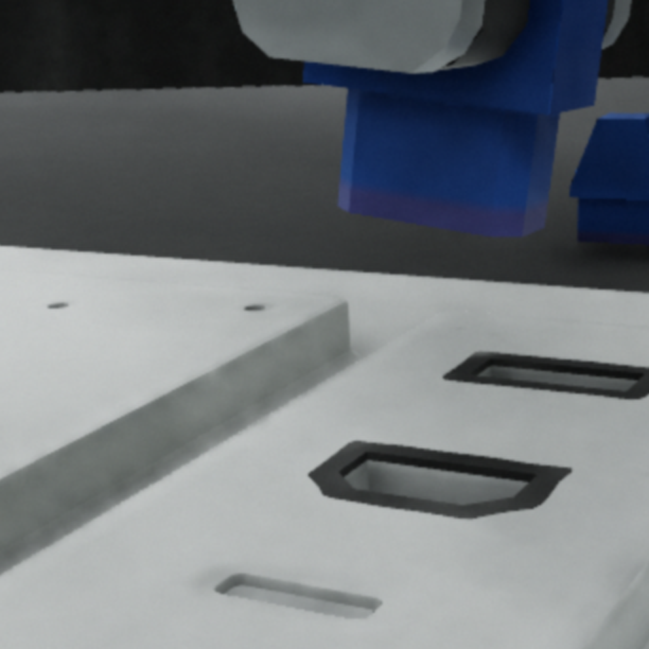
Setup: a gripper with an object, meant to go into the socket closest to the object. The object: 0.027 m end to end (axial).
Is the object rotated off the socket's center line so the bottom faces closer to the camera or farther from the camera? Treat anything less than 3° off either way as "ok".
ok

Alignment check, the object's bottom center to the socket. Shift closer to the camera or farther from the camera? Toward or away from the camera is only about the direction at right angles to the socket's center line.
Farther

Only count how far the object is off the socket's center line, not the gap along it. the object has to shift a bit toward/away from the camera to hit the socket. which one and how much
away, 9 mm
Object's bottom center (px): [435, 218]
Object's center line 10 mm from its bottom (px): [448, 99]
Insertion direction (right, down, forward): [0.05, 0.94, 0.32]
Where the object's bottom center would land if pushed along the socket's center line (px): [441, 515]
